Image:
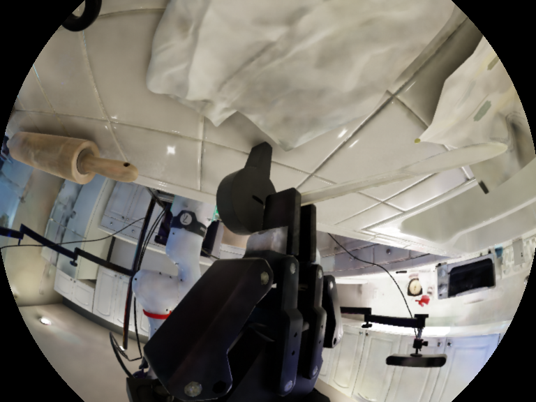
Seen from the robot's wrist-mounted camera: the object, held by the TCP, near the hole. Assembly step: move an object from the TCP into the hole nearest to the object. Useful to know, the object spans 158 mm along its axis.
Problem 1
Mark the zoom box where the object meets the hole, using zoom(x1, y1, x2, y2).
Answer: zoom(240, 160, 340, 260)
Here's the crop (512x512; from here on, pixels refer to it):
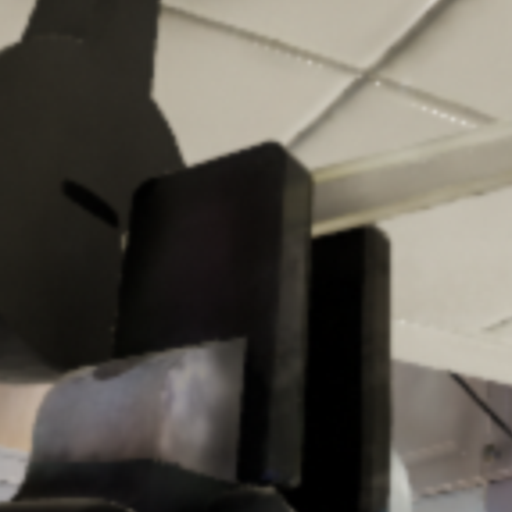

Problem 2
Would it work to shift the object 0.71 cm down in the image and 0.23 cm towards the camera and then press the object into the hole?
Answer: Not yet. That move goes the wrong way. Shift the object 0.71 cm up in the image and 0.23 cm towards the camera. Then guide it straight in.

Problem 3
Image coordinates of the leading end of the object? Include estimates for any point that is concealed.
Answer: [126, 248]

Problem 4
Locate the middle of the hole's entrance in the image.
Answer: [92, 202]

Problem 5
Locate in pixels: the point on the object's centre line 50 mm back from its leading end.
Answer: [478, 164]

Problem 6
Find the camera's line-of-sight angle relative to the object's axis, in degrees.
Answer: 50°

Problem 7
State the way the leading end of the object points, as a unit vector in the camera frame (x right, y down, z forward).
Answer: [-0.76, 0.20, 0.62]

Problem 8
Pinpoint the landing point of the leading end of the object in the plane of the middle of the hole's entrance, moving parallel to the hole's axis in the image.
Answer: [114, 251]

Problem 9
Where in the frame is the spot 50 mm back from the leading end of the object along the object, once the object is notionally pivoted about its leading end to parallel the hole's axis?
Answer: [481, 176]
